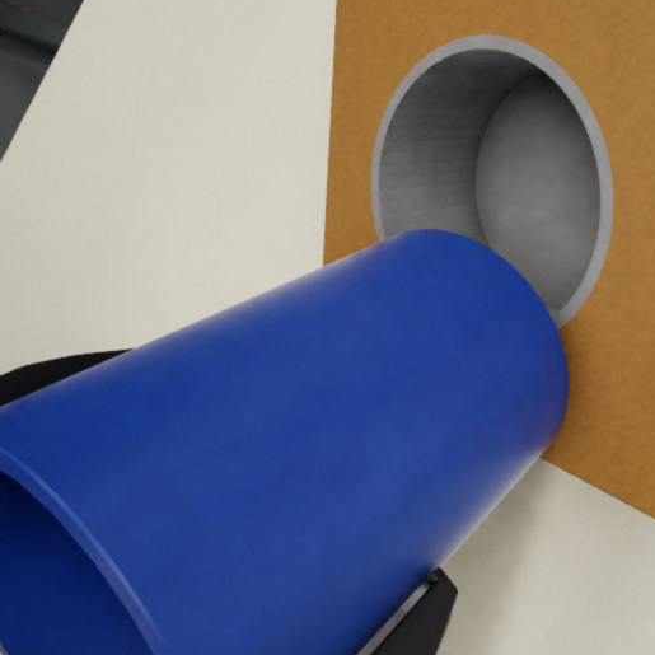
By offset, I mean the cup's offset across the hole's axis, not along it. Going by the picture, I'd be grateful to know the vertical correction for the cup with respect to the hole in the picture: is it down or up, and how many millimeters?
Up, 27.6 mm
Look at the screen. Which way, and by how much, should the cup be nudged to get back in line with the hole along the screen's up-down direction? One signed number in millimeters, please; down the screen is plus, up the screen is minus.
-27.6 mm
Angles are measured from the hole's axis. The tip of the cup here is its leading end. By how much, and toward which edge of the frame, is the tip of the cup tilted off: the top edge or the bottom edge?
11° toward the top edge
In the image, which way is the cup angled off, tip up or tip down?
Tip up
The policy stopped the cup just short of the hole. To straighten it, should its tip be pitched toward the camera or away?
Its tip should be pitched toward the camera.
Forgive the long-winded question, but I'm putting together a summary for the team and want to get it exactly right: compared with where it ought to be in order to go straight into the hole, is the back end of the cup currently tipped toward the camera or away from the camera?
Toward
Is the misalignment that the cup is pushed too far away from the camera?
Yes
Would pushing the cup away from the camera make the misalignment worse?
Yes
